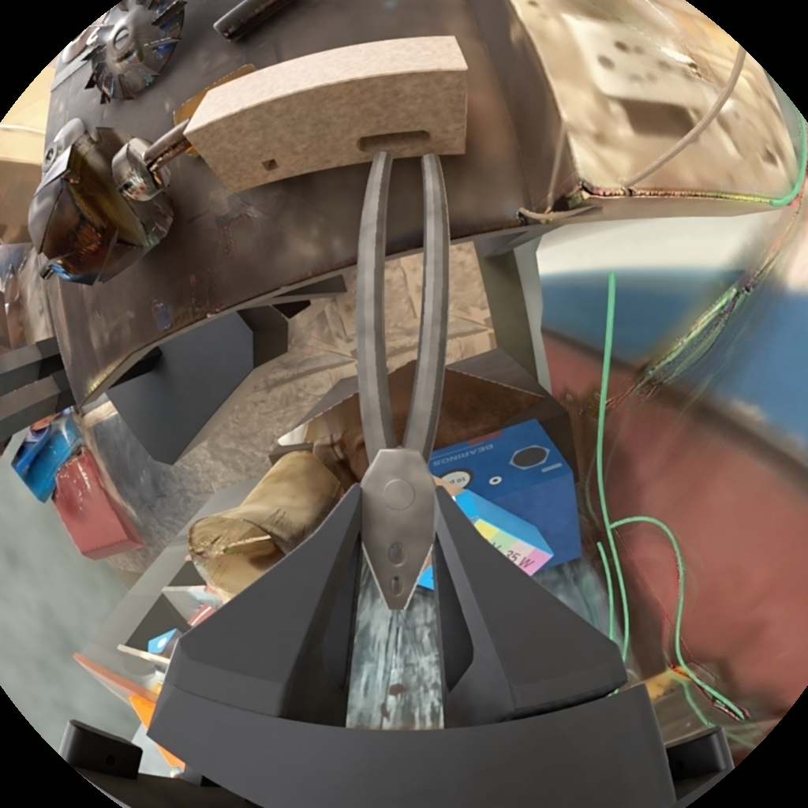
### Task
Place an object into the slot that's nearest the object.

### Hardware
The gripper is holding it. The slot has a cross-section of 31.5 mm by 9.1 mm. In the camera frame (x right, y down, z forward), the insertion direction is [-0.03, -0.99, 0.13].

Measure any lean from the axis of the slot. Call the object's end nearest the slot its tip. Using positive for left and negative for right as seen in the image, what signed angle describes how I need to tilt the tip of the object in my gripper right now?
3.6°
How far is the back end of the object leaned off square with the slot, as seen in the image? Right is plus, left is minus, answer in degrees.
-3.6°
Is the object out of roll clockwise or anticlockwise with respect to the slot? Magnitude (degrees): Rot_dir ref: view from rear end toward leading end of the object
Clockwise, 8.3 degrees
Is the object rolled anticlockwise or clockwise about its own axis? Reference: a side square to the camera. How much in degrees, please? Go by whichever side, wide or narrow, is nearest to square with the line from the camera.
Clockwise, 1.5 degrees
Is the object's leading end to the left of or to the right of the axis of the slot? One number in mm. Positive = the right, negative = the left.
4.9
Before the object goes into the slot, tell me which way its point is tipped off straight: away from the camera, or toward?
Toward
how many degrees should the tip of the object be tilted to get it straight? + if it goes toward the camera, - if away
-6.6°
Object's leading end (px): (407, 157)
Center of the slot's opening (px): (393, 140)
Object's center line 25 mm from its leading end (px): (405, 206)
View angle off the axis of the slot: 38.1 degrees
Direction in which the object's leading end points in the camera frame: [0.03, -1.00, 0.01]
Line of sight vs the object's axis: 47.5 degrees
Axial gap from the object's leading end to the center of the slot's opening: 11.4 mm
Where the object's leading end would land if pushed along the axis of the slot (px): (405, 140)
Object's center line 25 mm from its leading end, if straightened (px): (409, 201)
